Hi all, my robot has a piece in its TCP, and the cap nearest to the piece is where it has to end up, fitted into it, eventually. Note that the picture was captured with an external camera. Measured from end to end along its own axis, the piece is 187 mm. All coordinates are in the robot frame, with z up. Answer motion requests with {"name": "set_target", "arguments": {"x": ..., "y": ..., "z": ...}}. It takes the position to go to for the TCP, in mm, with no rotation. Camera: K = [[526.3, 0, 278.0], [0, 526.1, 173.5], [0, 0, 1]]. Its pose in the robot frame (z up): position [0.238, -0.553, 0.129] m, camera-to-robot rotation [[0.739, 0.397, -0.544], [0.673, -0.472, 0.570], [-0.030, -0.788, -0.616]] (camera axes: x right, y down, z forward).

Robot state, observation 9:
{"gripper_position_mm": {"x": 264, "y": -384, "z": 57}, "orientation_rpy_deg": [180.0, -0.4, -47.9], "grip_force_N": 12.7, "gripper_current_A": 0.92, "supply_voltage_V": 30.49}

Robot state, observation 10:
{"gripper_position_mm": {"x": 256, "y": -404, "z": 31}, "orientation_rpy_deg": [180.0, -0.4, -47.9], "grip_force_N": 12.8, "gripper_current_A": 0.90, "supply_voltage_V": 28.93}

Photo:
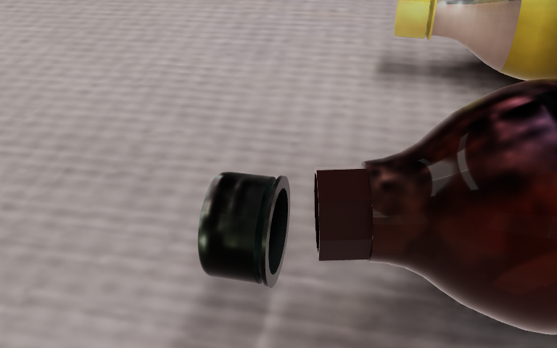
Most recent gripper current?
0.90 A
